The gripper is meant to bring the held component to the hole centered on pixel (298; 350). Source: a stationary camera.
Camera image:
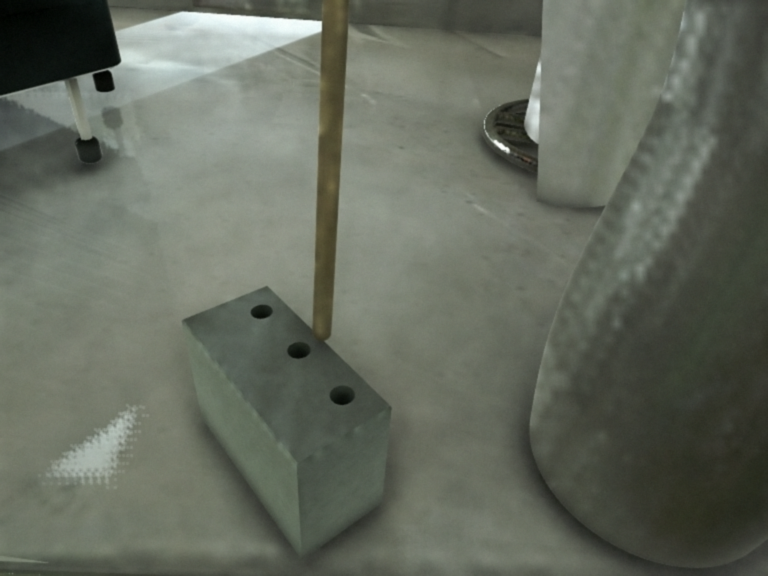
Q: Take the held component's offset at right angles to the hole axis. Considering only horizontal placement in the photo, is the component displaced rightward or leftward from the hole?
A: It's displaced rightward.
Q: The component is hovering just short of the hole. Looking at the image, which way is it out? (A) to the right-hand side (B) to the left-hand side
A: A
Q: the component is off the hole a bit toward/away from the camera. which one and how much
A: away, 4.7 mm
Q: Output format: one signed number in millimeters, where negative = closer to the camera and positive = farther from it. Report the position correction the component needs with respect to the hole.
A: -4.7
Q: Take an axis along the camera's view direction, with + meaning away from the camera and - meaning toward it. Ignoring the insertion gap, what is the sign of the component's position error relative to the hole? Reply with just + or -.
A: +
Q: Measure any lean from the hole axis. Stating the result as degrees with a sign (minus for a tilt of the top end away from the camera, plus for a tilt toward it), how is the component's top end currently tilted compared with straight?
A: -5°
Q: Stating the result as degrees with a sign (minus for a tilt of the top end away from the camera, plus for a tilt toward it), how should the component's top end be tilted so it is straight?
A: +5°
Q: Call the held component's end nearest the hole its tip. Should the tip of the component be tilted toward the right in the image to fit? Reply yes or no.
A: yes
